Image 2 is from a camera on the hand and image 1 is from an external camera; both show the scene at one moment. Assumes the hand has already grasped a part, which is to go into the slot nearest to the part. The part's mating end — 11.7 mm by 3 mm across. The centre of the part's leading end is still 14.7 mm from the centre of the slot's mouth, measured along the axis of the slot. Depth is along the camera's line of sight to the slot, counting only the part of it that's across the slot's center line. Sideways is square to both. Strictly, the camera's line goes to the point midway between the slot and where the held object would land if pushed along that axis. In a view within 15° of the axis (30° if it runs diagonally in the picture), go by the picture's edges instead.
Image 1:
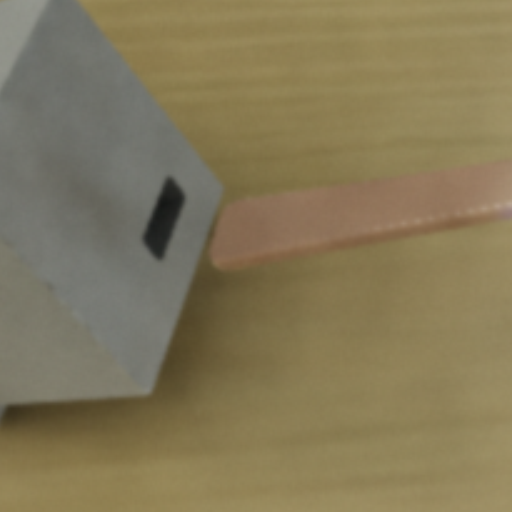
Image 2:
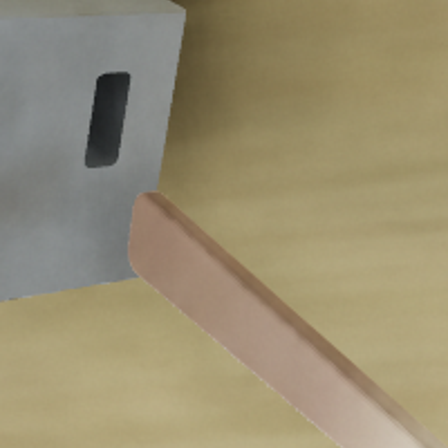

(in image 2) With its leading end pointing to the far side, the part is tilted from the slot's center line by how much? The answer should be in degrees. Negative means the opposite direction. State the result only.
0
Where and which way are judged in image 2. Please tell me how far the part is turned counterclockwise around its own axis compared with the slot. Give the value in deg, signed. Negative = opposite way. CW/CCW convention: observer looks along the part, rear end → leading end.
2
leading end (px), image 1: [217, 237]
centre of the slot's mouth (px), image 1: [164, 217]
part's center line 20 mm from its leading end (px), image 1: [336, 217]
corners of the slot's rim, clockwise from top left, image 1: [168, 173], [186, 195], [160, 263], [141, 241]
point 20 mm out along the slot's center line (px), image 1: [270, 198]
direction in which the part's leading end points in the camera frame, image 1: [-0.75, 0.18, 0.64]
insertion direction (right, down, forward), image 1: [-0.75, 0.17, 0.64]
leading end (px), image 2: [137, 223]
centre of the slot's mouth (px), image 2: [107, 120]
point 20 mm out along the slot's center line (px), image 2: [184, 178]
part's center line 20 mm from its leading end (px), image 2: [222, 297]
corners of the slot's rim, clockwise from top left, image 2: [97, 73], [131, 71], [117, 165], [83, 169]
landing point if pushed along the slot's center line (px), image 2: [84, 178]
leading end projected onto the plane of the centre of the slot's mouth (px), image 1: [140, 250]
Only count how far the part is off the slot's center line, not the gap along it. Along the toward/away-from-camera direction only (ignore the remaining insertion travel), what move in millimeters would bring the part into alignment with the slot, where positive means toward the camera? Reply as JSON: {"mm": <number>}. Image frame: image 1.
{"mm": -8}
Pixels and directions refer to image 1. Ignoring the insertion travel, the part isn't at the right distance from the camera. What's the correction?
Move it farther from the camera.
